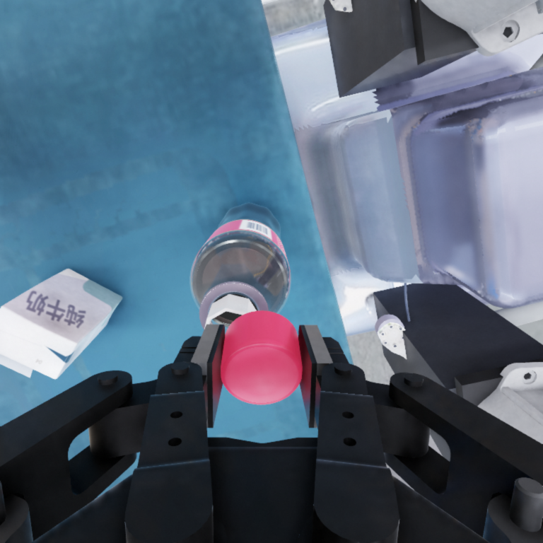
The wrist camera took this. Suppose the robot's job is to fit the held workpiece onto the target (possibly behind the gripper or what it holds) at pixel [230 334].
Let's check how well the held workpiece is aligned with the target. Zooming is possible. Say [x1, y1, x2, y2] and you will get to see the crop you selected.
[160, 240, 360, 440]
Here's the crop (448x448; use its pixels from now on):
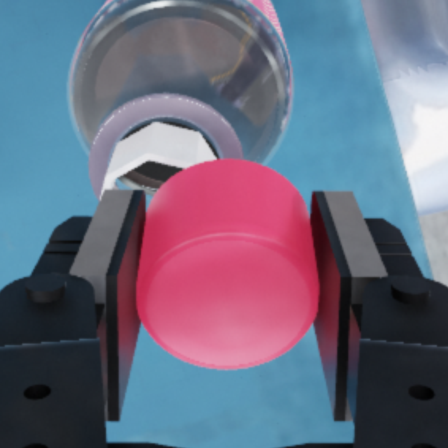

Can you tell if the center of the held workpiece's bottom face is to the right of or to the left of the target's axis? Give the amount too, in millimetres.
13 mm right

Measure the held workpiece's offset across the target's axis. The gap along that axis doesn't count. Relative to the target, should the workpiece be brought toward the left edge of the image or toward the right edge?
It should be brought toward the left edge.

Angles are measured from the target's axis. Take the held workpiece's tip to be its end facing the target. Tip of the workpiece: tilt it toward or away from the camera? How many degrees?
Away, 10°

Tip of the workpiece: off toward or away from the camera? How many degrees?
Toward, 10°

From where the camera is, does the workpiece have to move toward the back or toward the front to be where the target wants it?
back
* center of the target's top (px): x=158, y=212
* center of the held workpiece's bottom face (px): x=227, y=229
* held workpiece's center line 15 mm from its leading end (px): x=227, y=283
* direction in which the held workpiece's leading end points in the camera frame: [-0.03, -0.45, 0.89]
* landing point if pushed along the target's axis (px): x=228, y=200
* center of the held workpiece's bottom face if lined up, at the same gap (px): x=152, y=241
